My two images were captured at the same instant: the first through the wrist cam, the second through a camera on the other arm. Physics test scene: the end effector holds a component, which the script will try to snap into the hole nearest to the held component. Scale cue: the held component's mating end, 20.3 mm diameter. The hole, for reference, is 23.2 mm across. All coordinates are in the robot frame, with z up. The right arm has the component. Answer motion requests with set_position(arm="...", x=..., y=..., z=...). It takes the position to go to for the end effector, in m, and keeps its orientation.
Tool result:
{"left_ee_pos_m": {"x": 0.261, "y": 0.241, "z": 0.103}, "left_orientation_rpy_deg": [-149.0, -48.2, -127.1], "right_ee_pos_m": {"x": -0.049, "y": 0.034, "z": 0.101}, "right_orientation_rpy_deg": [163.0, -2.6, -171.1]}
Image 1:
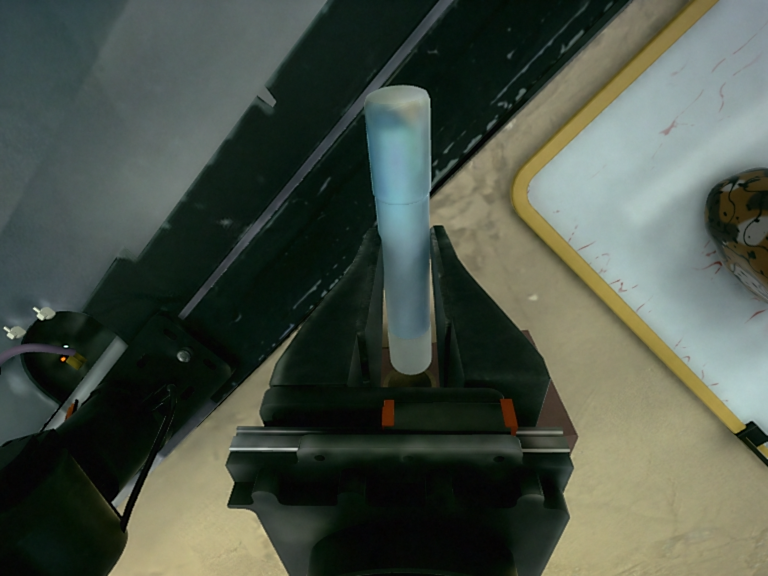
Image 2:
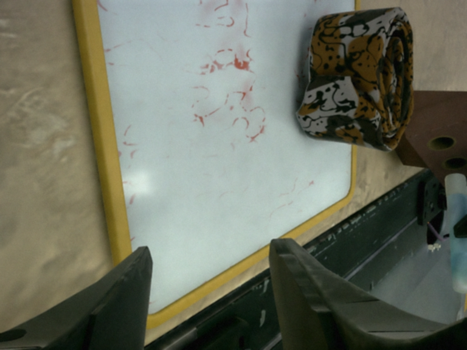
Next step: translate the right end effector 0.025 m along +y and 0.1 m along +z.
set_position(arm="right", x=-0.049, y=0.059, z=0.201)
